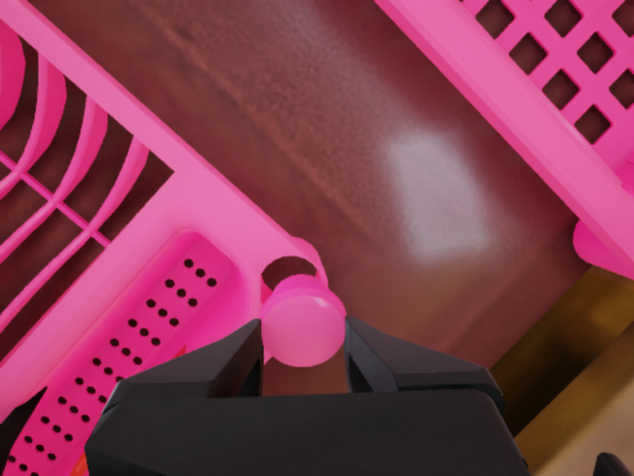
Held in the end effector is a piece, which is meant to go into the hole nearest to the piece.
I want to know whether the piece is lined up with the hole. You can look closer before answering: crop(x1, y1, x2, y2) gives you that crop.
crop(240, 210, 390, 360)
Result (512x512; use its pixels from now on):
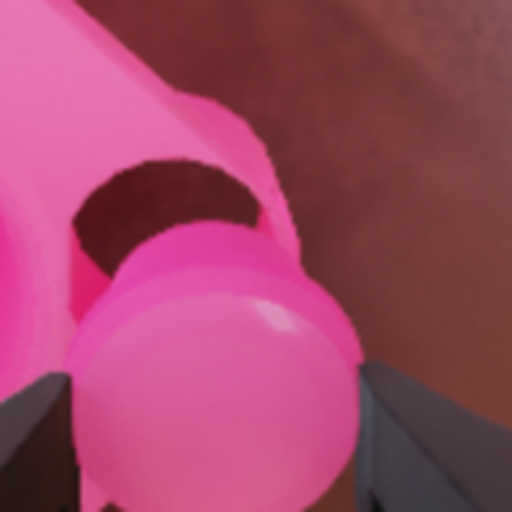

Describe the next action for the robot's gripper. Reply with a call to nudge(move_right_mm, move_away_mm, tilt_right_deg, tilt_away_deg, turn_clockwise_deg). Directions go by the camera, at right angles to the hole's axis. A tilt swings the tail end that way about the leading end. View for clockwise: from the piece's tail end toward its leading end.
nudge(-3.5, -4.5, 2, -12, 0)

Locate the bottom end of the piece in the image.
(209, 315)

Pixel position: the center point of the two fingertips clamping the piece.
(216, 426)

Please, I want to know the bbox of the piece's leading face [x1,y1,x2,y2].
[104, 221, 314, 405]

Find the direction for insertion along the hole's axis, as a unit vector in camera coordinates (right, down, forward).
[-0.07, -0.17, 0.98]

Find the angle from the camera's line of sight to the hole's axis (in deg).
15°

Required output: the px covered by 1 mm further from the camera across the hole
9.0

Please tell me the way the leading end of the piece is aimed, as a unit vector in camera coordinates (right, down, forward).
[-0.06, -0.38, 0.92]

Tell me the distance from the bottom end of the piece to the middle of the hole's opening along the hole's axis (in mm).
4.6 mm

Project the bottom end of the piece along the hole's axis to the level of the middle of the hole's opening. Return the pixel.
(208, 303)
